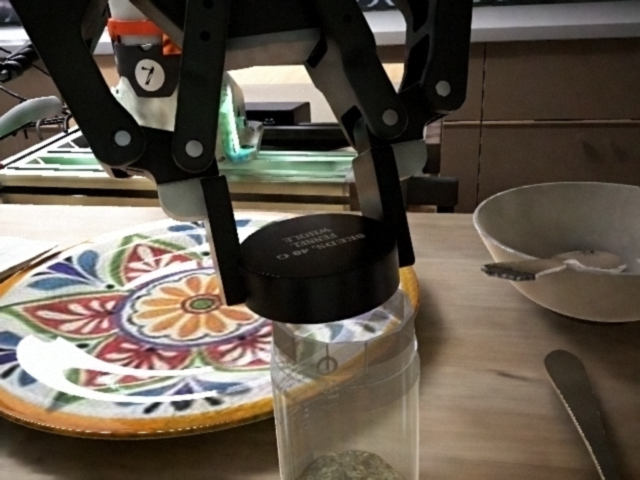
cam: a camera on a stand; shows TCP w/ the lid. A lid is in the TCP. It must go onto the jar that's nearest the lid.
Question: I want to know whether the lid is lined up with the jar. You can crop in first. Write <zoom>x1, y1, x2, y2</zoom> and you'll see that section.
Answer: <zoom>190, 170, 500, 480</zoom>
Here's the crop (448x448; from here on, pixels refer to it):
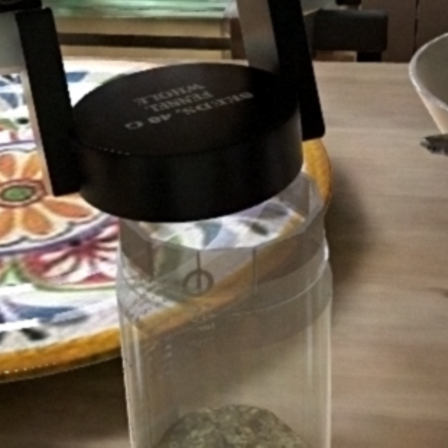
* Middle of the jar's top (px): [219, 197]
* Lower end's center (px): [188, 163]
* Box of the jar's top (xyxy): [118, 152, 322, 253]
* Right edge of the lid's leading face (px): [303, 152]
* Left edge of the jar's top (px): [118, 202]
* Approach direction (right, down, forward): [0.05, 0.92, 0.39]
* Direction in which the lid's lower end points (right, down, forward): [0.10, 0.92, 0.39]
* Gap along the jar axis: 4.6 mm
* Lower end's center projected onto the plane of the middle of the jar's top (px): [189, 183]
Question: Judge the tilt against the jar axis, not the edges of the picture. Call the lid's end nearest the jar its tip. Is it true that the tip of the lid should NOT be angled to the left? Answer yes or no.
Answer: no
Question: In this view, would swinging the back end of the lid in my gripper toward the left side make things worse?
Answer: Yes
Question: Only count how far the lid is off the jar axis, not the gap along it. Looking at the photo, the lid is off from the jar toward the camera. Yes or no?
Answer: No
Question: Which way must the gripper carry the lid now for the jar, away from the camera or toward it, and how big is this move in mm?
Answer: Toward the camera, 6.4 mm.
